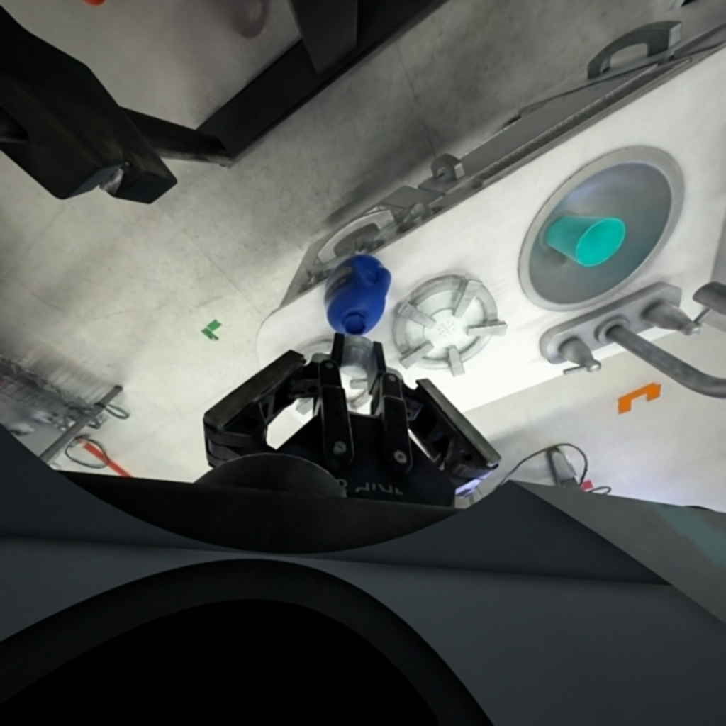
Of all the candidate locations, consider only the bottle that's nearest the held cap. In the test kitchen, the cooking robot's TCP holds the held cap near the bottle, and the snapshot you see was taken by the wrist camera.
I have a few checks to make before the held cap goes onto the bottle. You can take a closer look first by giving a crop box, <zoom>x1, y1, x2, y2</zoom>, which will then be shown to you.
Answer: <zoom>300, 300, 400, 400</zoom>
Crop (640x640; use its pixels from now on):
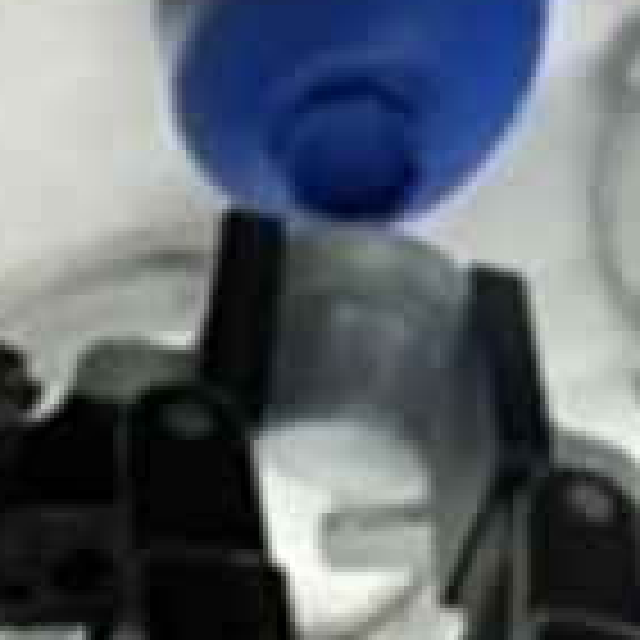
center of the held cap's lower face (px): (362, 277)
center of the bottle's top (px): (353, 168)
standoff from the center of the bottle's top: 26.6 mm
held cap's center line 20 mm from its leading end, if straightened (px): (366, 377)
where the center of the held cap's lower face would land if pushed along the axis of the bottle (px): (357, 168)
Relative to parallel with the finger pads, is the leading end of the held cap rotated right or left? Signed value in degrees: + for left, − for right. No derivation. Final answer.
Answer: 1
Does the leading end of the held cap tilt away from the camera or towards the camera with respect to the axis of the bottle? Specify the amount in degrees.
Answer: towards, 27 deg
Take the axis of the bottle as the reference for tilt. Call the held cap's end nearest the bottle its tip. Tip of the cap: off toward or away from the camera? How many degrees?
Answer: Toward, 27°
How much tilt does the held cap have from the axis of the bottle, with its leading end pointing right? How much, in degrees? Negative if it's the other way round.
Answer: 8
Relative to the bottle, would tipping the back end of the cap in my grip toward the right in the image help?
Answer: Yes
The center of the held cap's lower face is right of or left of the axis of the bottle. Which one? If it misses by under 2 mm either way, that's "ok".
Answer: ok
